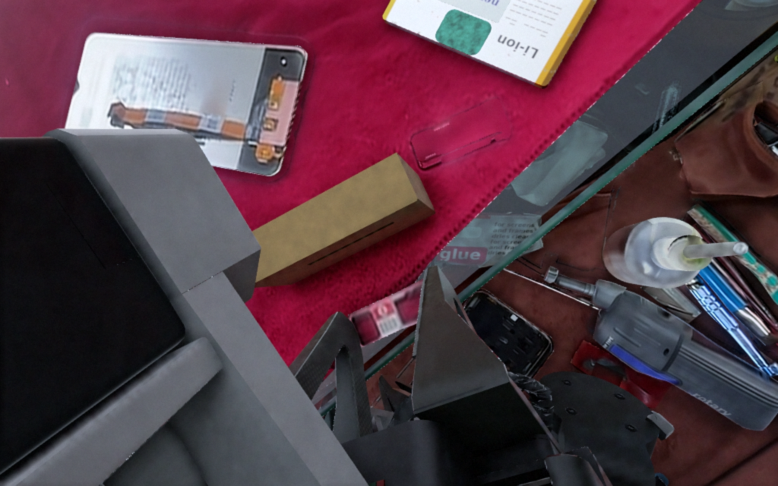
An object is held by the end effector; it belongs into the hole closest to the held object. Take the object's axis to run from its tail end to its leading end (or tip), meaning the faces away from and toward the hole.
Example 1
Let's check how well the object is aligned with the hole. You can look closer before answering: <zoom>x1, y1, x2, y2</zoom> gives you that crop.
<zoom>250, 130, 480, 360</zoom>
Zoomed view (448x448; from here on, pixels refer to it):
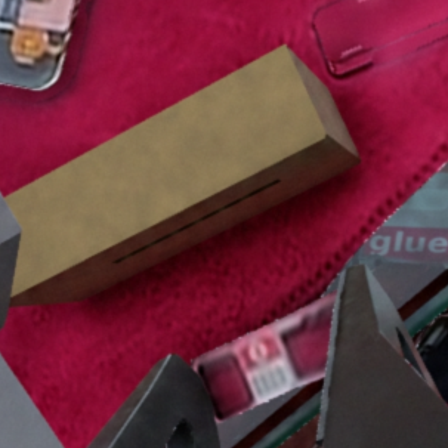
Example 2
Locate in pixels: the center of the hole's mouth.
(194, 222)
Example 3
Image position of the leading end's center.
(271, 319)
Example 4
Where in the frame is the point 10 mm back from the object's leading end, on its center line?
(290, 362)
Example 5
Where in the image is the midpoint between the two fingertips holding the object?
(270, 330)
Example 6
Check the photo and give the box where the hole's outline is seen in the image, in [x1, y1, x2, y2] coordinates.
[110, 179, 282, 263]
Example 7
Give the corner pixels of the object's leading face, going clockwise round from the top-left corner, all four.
(188, 358), (357, 278), (359, 278), (191, 356)
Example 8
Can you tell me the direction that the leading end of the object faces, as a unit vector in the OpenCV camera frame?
[-0.41, -0.90, 0.15]
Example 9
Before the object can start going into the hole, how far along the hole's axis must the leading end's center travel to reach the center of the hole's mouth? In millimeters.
27.2 mm
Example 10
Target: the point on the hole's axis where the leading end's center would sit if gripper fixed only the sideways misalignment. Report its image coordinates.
(241, 334)
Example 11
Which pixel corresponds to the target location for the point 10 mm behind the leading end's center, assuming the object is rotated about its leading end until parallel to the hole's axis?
(290, 363)
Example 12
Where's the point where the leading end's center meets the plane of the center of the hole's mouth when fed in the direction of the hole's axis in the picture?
(222, 204)
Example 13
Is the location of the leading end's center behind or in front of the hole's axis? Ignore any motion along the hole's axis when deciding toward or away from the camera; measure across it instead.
in front
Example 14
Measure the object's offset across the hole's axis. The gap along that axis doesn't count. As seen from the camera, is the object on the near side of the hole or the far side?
near
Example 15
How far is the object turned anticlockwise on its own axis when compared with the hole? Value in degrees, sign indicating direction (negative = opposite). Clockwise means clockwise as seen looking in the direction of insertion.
+4
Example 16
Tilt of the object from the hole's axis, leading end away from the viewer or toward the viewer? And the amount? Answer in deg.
1° toward
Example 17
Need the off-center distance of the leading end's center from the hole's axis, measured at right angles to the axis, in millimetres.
9.6
